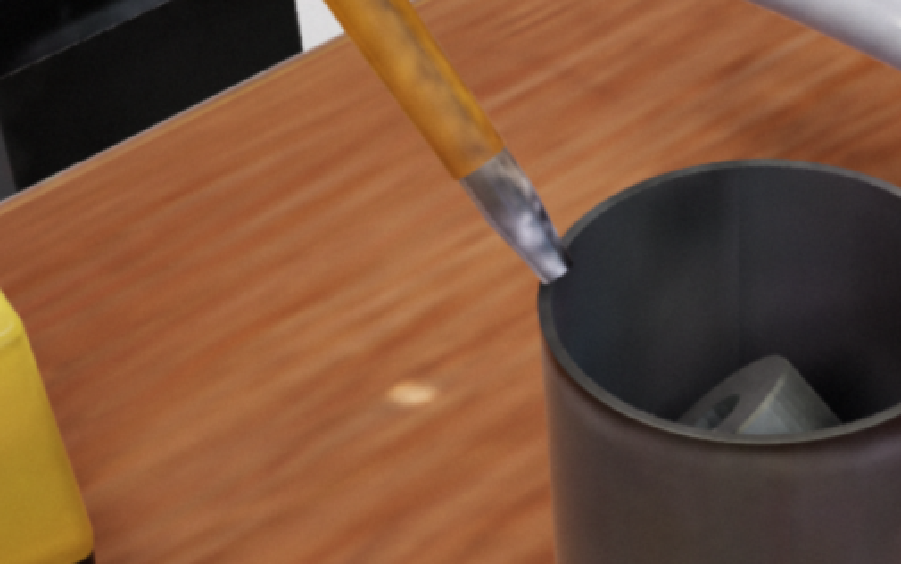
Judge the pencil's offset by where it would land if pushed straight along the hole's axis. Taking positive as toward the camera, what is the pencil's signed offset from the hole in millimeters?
+6.1 mm
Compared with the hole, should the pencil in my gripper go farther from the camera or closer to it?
It should go farther from the camera.
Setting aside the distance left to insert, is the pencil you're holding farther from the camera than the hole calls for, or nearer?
Nearer
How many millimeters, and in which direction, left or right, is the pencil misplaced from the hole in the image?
1.8 mm, left
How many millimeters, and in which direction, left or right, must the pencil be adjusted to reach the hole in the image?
1.8 mm, right
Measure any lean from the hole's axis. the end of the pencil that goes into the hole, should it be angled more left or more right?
right
